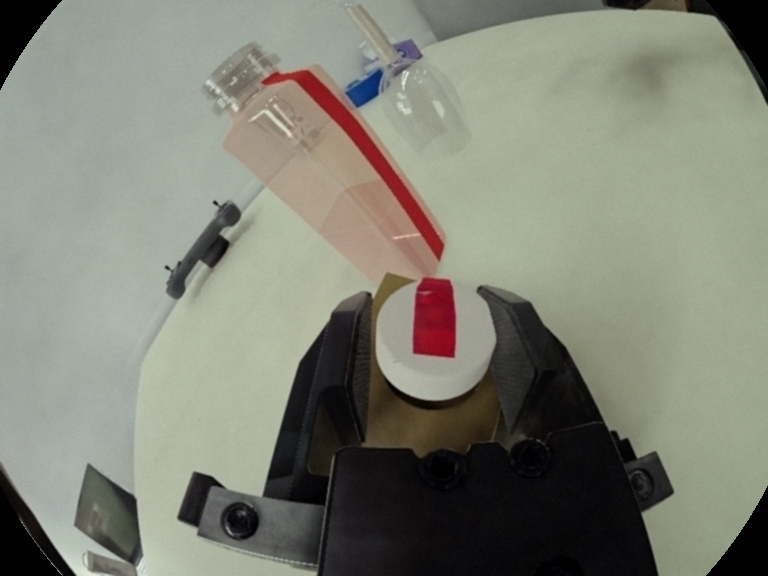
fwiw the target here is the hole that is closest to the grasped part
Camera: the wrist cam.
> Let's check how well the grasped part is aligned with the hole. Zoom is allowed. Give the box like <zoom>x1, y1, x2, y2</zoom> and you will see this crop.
<zoom>280, 220, 510, 450</zoom>
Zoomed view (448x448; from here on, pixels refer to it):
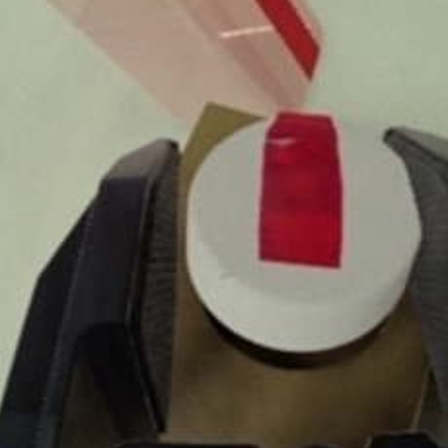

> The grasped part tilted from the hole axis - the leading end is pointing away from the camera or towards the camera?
Towards

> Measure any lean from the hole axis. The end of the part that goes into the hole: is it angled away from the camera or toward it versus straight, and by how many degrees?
Toward the camera, 7°

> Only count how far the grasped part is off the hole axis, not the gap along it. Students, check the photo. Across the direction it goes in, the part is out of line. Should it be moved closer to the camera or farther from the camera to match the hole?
Farther

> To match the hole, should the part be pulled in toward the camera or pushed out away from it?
Pushed out

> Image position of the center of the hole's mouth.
(301, 267)

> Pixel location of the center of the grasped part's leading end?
(300, 245)

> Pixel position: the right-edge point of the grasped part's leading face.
(410, 260)

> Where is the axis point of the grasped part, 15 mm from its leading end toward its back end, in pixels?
(308, 197)

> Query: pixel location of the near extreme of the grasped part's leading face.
(282, 350)

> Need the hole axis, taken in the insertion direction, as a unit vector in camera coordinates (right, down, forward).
[0.09, 0.56, 0.82]

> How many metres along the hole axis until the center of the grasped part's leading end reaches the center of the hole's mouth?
0.012 m

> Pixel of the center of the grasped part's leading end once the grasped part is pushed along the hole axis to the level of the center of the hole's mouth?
(296, 269)

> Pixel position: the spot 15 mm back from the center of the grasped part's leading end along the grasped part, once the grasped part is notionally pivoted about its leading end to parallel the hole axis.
(306, 207)

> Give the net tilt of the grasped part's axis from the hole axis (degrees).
7 degrees
